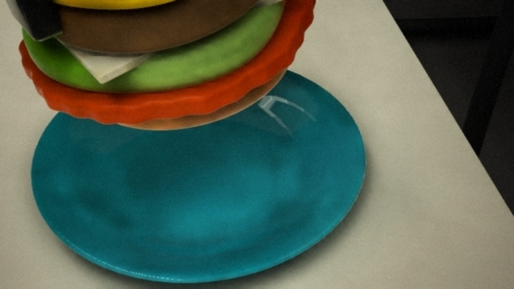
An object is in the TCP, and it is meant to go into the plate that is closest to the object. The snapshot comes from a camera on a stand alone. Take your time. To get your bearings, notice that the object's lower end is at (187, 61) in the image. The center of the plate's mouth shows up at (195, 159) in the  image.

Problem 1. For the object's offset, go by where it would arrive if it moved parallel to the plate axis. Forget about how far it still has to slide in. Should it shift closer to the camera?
No

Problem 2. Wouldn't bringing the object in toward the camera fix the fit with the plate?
No

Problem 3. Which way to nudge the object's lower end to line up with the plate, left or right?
right

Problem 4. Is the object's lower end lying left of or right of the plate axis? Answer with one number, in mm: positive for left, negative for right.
1.1

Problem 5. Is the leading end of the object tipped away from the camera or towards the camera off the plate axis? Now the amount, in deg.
3° away

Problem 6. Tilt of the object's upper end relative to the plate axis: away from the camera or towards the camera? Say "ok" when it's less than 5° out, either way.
ok

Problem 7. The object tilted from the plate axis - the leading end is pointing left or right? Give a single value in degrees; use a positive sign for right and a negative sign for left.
11

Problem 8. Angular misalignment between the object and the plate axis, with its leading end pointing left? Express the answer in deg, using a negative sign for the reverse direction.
-11

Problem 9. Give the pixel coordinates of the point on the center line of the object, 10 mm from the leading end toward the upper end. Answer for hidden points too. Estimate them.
(178, 32)

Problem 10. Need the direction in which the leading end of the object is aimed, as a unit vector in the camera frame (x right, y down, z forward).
[0.18, 0.73, 0.66]

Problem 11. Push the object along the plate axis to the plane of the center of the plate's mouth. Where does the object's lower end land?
(191, 161)

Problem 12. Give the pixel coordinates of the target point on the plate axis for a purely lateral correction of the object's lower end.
(190, 60)

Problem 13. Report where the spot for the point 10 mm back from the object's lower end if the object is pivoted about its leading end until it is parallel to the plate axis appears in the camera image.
(185, 30)
